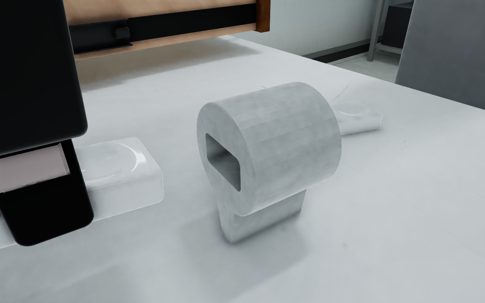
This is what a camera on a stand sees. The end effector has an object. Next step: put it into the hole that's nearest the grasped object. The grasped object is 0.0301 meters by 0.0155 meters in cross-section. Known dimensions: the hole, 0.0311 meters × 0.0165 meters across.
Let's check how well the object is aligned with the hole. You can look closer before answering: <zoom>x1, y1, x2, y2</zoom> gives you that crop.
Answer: <zoom>80, 40, 340, 300</zoom>
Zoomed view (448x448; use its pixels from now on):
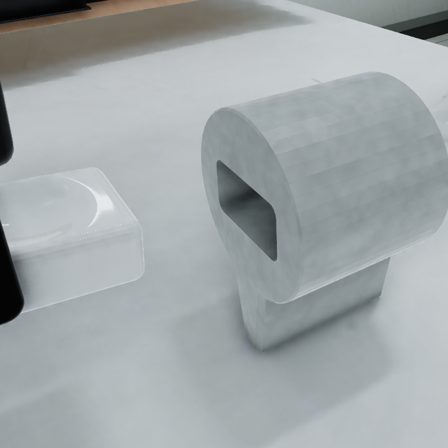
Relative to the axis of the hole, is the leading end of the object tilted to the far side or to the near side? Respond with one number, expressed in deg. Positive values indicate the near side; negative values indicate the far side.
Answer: -5
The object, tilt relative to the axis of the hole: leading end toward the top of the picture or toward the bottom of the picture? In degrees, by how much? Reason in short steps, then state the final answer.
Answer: Leading end at [123, 218]
20 mm back along its center line: [32, 239]
If it were straight, that would be at [34, 247]
The difference has a component of 7.6 px toward the top of the picture
At about 4.63 px/mm, that's 7.6 / 4.63 = 1.6 mm
Its rear end leans asin(1.6 / 20) = 5° that way, so its leading end points toward the bottom of the picture
So: down, 5 degrees
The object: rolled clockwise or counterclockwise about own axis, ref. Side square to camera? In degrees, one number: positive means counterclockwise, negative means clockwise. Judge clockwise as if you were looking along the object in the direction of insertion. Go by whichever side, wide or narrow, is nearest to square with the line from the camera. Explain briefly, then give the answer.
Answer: Across its leading end, its midline runs from [122, 191] to [124, 244]
Square to the camera, that would run from [116, 188] to [130, 249]
So it's rolled about 35° clockwise
So: -35
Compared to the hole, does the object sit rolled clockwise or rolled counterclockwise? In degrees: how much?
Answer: clockwise, 2 degrees
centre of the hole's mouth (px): [244, 208]
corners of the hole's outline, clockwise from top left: [215, 156], [276, 209], [277, 265], [219, 207]
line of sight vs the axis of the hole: 67 degrees
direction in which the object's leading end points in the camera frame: [0.83, -0.20, 0.52]
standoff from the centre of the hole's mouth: 29.8 mm
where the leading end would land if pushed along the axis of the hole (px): [236, 182]
